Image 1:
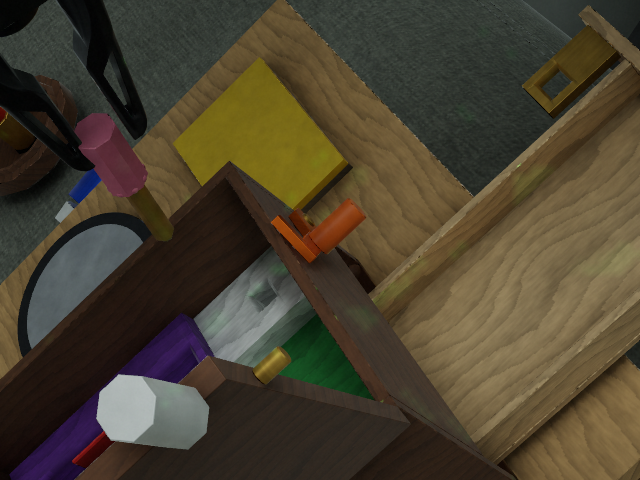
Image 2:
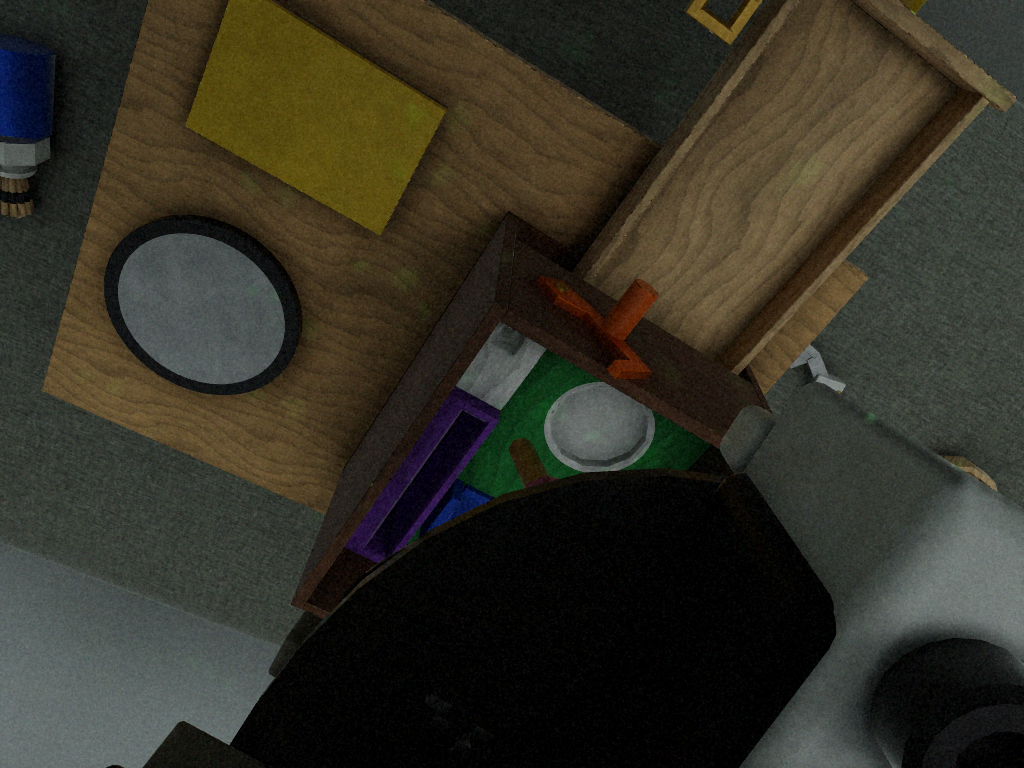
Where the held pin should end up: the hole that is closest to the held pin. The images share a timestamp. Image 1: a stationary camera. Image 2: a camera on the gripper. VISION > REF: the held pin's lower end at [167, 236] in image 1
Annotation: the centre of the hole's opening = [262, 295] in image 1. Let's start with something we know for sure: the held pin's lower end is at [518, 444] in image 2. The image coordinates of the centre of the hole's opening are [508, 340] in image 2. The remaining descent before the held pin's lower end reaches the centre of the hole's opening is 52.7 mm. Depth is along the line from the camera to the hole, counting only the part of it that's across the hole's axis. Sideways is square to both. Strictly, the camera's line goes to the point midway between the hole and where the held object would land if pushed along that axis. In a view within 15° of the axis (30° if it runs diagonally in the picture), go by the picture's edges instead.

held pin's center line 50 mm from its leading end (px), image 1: [96, 134]
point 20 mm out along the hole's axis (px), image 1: [225, 270]
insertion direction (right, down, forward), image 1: [0.53, 0.41, 0.74]
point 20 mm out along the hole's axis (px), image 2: [504, 371]
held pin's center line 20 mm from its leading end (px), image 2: [535, 479]
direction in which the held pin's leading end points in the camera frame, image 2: [-0.19, -0.34, 0.92]
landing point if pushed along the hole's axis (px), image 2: [524, 348]
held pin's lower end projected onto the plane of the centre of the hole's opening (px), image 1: [271, 306]

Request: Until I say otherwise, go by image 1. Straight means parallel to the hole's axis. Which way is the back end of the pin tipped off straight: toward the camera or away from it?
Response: The back end is tipped toward the camera.

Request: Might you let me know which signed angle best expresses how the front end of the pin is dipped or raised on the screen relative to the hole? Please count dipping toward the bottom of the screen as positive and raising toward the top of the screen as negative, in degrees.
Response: +13°

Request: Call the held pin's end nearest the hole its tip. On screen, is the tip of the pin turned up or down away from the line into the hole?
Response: down

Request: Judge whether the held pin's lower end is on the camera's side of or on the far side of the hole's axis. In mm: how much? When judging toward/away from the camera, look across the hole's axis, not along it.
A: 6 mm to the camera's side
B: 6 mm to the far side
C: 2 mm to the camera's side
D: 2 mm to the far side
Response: A

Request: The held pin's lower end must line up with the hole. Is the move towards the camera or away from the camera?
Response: away

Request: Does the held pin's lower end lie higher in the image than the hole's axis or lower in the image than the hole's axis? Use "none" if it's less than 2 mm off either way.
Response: none

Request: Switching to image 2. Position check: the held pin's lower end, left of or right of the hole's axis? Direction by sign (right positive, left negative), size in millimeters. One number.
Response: 5

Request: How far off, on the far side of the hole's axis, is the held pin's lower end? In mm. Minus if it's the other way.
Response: 2

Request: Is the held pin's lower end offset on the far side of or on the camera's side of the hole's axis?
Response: far side
